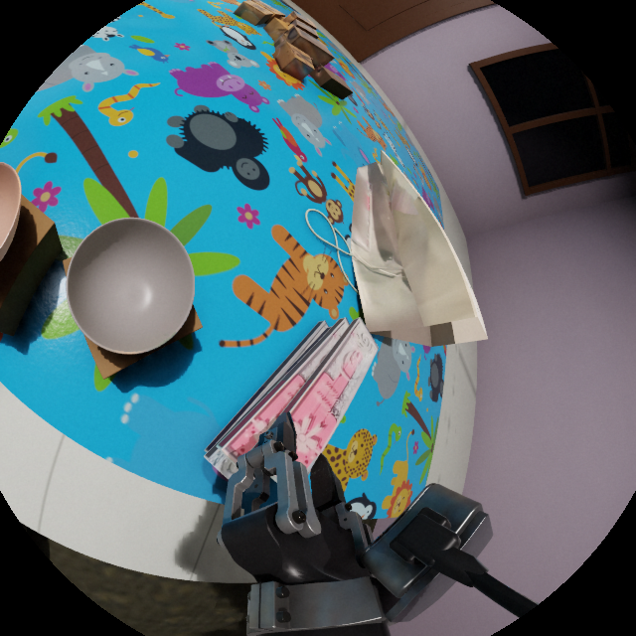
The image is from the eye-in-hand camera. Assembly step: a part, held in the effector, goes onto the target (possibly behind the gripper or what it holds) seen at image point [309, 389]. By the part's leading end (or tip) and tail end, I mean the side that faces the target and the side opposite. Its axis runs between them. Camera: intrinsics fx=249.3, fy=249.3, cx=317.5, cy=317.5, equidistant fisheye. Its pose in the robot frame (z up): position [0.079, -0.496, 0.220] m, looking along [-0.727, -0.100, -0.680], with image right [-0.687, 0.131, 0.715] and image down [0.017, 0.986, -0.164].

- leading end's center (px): (327, 389)
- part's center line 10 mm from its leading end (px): (335, 388)
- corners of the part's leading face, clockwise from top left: (352, 319), (371, 350), (286, 491), (246, 454)
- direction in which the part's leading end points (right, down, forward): [-0.70, 0.33, 0.63]
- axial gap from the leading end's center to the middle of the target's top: 15.1 mm
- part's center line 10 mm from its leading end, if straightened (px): (335, 389)
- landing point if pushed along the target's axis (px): (316, 389)

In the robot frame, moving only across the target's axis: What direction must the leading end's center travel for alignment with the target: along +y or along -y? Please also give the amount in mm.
-y, 1.9 mm

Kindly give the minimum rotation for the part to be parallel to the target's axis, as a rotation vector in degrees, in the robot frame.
[-10, 2, 0]

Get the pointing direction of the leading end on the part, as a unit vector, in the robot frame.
[0.03, 0.17, -0.99]

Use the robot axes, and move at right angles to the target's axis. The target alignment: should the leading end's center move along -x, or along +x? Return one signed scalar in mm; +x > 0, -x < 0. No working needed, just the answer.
9.8

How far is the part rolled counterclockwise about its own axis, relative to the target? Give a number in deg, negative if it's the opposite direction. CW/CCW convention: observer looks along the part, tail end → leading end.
-1

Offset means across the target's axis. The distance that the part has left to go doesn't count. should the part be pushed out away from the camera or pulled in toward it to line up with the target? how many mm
pulled in toward the camera, 9.9 mm

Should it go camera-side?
Yes.

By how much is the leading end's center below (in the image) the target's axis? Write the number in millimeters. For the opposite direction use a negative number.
-0.7

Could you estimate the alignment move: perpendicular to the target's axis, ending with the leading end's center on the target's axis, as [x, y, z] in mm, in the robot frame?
[9.8, -1.9, 0.0]
